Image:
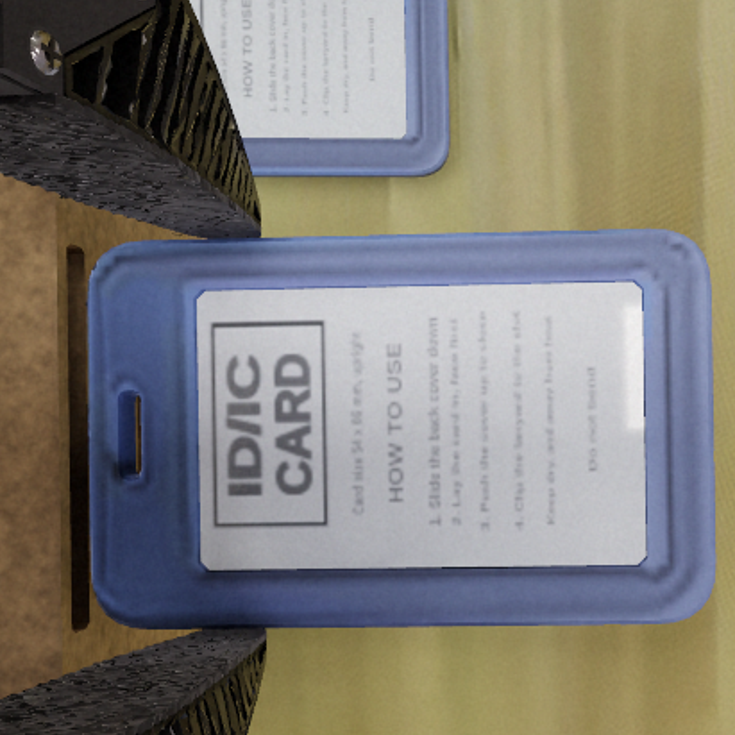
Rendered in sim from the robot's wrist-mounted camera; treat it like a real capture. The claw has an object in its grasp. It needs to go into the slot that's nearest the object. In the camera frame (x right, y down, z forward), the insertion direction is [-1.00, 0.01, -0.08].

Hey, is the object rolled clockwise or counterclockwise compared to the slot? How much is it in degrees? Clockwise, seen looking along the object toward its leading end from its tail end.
0 degrees

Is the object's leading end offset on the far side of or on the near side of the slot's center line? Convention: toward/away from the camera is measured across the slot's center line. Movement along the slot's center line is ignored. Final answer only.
Near side

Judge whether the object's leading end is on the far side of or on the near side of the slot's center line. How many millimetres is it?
Near side, 7.4 mm

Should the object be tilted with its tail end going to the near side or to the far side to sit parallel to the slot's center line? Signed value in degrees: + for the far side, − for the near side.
7

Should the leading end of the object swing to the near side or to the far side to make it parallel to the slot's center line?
Near side
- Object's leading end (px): (93, 435)
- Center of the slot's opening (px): (78, 438)
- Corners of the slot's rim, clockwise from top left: (66, 242), (84, 249), (89, 627), (71, 634)
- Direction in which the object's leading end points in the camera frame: [-1.00, 0.02, 0.04]
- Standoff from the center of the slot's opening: 5.7 mm
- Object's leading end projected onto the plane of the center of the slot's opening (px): (59, 436)
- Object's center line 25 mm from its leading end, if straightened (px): (237, 434)
